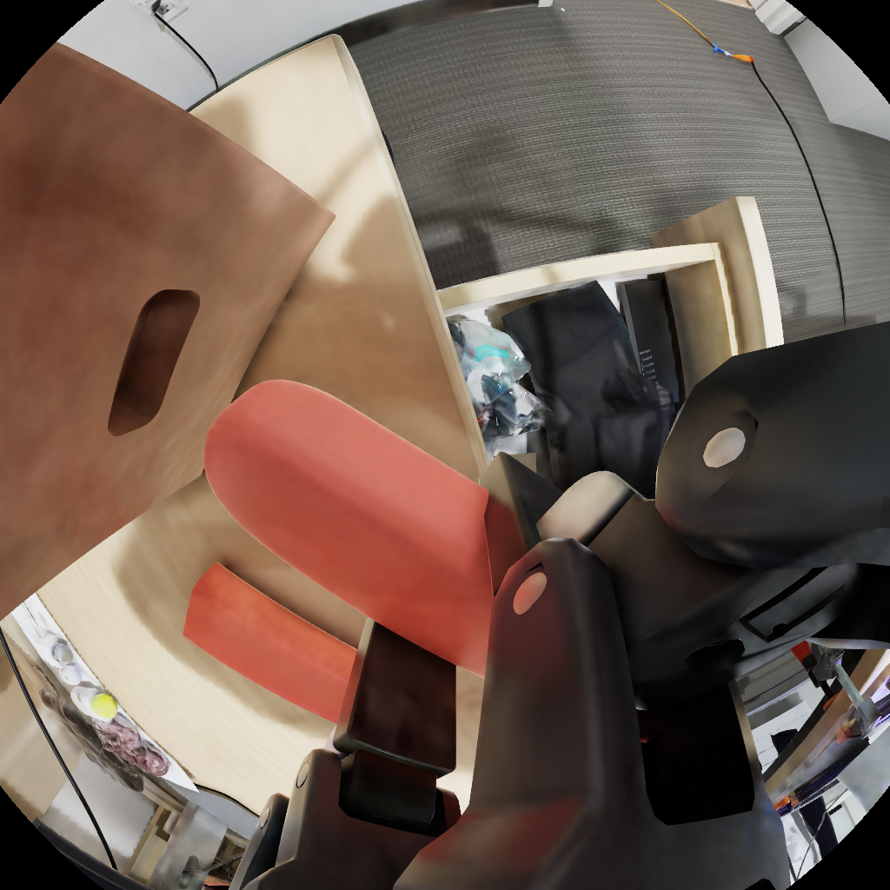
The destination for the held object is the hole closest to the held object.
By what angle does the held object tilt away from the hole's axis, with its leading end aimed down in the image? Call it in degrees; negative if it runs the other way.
1
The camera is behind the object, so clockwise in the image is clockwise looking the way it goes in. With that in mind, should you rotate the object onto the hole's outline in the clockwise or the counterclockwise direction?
Rotate it in the clockwise direction.
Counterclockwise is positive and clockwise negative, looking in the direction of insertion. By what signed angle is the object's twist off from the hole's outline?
+23°
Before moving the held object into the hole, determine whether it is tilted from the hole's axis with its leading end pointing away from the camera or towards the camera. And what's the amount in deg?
0 deg
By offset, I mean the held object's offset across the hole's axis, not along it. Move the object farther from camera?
Yes
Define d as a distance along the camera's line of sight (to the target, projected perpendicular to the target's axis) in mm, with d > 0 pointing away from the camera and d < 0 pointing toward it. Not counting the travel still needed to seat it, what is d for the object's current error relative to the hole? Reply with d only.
-1.6
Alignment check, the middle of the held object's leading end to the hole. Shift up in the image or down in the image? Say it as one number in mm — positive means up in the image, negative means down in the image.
-0.4
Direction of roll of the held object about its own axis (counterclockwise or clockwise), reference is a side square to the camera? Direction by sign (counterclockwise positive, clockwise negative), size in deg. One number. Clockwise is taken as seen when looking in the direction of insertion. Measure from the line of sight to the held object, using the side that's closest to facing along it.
-34
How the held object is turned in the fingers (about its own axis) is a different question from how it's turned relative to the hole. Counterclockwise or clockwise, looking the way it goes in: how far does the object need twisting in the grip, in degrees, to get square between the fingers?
clockwise, 25 degrees
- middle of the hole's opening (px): x=150, y=365
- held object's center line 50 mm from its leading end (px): x=444, y=575
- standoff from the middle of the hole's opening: 24.0 mm
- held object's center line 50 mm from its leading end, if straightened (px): x=442, y=578
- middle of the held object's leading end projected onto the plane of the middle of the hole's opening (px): x=149, y=361
